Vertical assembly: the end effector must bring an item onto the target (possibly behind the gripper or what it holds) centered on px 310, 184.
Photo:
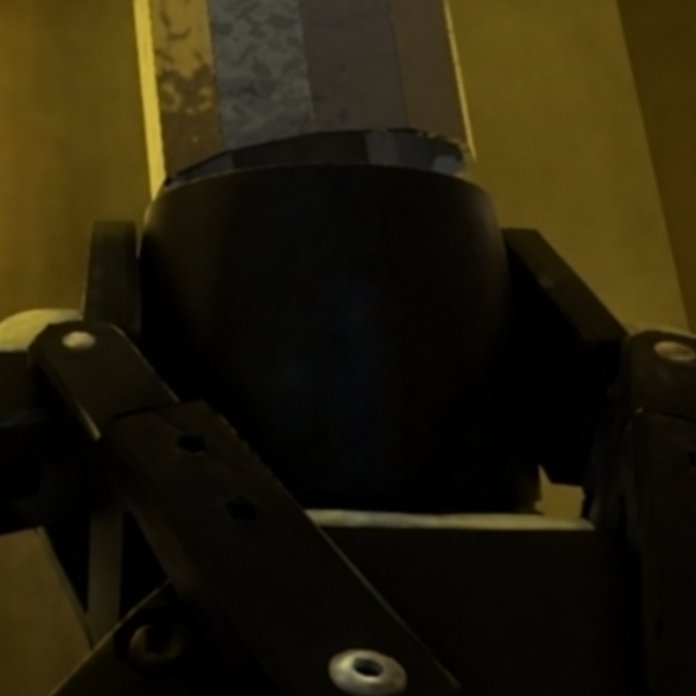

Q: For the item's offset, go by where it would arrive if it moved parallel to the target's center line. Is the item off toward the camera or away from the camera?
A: toward the camera
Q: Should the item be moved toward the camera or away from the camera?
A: away from the camera
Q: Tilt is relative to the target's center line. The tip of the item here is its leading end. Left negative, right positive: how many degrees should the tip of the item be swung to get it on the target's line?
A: -5.6°
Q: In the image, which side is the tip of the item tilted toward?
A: Right
